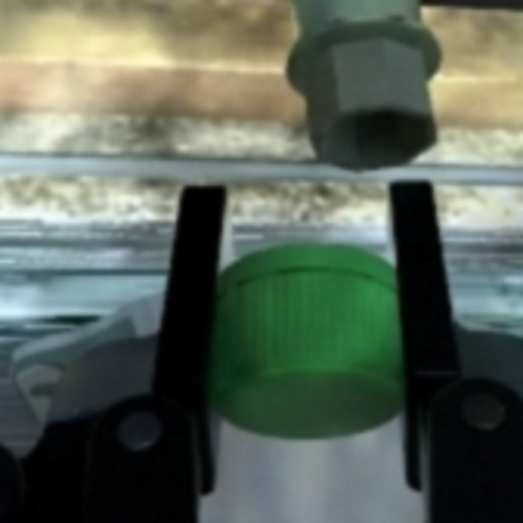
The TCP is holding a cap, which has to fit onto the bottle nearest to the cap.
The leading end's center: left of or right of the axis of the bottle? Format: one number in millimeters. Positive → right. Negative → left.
-12.1
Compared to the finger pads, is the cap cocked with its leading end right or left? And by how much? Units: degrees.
Left, 1 degree
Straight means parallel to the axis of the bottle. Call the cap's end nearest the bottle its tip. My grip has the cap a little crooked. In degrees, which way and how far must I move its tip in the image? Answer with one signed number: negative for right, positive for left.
3°
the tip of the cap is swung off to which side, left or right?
right
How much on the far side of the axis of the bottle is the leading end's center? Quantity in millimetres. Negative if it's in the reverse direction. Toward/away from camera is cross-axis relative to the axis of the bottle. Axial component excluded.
-6.3
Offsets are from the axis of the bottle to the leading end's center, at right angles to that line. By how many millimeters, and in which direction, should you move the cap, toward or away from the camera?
6.3 mm away from the camera
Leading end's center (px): (308, 288)
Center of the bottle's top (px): (374, 139)
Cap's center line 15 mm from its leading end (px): (311, 401)
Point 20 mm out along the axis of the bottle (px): (391, 262)
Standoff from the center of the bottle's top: 25.0 mm
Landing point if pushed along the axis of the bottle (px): (295, 128)
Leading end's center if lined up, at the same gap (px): (396, 296)
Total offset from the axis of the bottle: 13.6 mm
